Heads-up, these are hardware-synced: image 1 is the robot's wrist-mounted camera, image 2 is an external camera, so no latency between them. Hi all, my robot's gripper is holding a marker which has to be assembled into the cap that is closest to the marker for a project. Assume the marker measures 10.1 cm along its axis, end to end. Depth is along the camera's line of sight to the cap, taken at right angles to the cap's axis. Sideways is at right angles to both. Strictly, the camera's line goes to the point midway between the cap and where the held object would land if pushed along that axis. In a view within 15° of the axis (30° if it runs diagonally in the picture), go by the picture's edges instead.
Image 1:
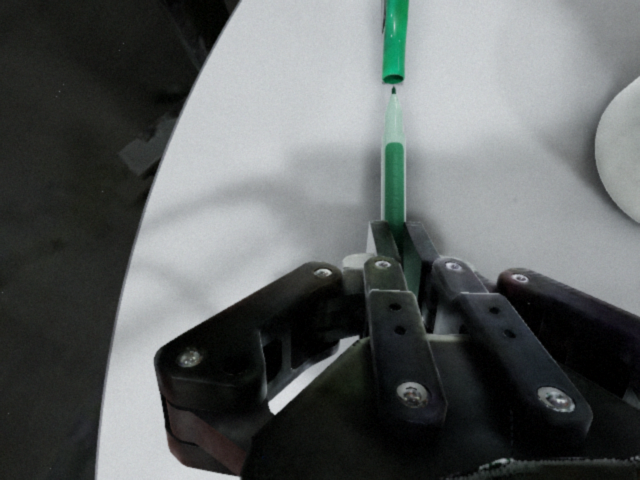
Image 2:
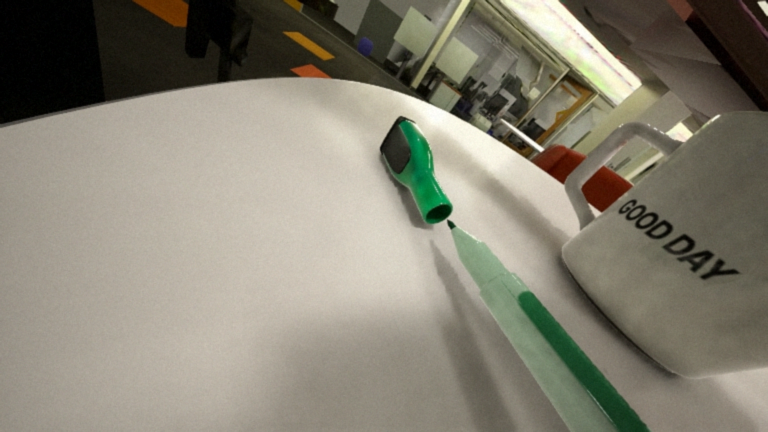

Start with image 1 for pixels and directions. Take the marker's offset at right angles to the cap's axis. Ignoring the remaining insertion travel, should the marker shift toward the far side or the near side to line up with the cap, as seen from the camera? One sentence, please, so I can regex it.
It should shift toward the far side.
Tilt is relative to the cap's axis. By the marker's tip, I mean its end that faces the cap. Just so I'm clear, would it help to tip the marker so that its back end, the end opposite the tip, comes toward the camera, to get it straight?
No
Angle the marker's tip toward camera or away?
toward
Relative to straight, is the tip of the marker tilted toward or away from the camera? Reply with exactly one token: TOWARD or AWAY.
AWAY
